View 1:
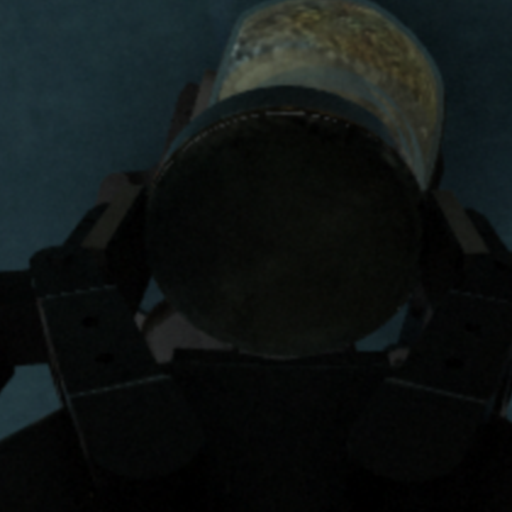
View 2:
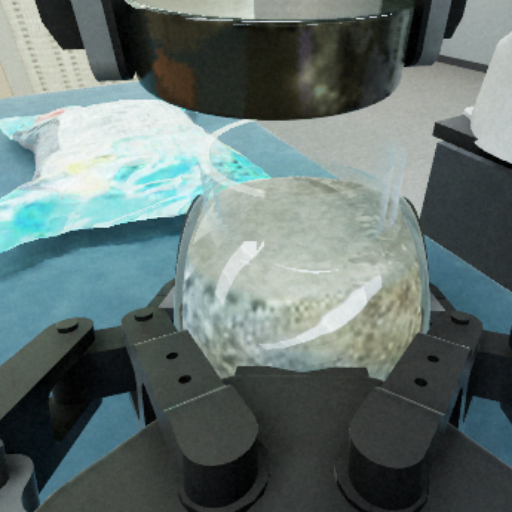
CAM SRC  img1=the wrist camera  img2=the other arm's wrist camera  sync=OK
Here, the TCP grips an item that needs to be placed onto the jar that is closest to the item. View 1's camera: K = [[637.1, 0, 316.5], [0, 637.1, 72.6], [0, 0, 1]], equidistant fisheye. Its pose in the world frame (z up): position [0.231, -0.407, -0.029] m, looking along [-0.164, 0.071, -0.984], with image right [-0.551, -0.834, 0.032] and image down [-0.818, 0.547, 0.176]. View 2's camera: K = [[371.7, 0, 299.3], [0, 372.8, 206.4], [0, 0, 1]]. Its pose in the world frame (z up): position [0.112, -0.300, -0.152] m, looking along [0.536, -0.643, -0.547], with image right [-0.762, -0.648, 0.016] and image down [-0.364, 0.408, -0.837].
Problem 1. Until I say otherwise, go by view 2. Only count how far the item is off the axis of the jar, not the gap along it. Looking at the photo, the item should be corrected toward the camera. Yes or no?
No

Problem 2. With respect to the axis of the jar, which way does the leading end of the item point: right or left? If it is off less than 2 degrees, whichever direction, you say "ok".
ok

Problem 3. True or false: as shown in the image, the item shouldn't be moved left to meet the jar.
True

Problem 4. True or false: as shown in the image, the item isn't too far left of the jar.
False

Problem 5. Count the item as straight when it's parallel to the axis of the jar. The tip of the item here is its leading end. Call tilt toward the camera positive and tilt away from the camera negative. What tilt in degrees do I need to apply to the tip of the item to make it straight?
+5°

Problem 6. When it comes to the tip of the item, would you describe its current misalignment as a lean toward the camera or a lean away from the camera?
Away

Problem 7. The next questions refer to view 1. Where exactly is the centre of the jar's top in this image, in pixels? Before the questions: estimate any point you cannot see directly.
(318, 182)

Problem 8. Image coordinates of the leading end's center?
(287, 212)

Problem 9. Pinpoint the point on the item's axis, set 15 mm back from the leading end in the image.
(286, 242)

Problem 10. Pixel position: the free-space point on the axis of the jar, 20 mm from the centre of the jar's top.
(320, 210)

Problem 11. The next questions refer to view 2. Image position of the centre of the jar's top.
(302, 147)

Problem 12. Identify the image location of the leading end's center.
(272, 67)

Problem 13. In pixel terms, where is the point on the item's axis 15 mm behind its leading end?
(271, 1)

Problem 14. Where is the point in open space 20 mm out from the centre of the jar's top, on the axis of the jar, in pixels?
(303, 77)

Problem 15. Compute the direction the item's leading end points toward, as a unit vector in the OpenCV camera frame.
[-0.03, 0.79, 0.61]

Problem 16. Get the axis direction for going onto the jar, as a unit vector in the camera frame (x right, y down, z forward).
[-0.02, 0.84, 0.55]

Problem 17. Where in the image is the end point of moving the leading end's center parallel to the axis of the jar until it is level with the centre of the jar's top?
(274, 149)

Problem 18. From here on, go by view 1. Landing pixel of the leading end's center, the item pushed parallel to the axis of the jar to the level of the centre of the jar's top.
(288, 180)

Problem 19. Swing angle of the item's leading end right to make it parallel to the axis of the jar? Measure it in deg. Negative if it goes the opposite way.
0
